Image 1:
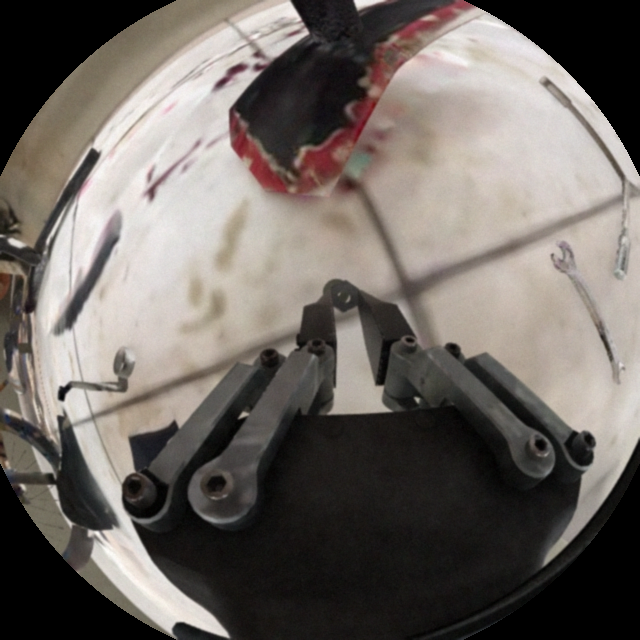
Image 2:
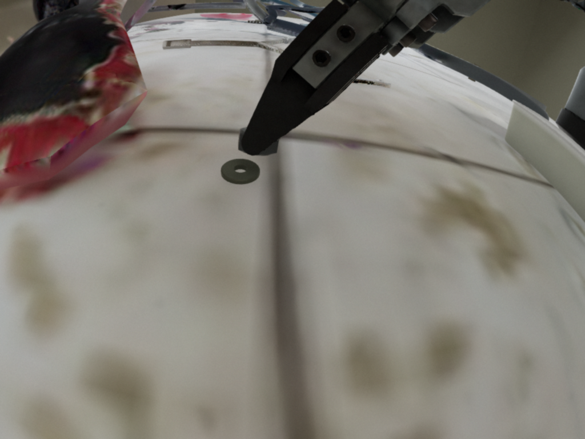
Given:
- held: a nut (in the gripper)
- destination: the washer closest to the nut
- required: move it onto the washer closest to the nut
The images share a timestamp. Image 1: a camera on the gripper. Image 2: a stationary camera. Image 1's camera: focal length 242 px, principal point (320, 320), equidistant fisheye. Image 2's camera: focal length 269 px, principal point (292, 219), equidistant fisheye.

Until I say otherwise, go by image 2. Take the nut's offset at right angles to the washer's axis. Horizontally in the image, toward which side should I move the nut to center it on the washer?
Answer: The left.
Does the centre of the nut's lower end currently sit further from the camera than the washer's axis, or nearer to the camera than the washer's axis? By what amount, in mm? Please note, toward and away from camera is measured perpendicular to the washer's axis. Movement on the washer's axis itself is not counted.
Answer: 3.5 mm further
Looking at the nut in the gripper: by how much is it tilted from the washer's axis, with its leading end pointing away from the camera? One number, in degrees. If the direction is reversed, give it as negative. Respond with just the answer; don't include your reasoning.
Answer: -13
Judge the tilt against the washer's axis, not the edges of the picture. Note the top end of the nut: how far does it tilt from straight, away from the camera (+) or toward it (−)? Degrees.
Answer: 13°
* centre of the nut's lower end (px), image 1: (343, 297)
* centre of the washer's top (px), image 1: (335, 292)
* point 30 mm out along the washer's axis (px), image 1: (324, 283)
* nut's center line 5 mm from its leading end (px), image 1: (344, 296)
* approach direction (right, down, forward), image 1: [0.24, 0.02, 0.97]
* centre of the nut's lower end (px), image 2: (256, 150)
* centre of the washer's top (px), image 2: (240, 168)
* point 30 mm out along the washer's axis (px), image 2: (243, 97)
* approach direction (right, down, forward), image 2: [-0.14, 0.71, 0.69]
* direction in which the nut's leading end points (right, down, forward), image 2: [-0.17, 0.84, 0.51]
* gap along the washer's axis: 6.9 mm
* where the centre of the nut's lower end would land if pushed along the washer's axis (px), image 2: (255, 164)
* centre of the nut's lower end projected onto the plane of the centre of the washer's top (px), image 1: (345, 299)
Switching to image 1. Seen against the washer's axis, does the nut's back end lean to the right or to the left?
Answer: right
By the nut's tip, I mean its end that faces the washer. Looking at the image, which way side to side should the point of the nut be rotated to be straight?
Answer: Right
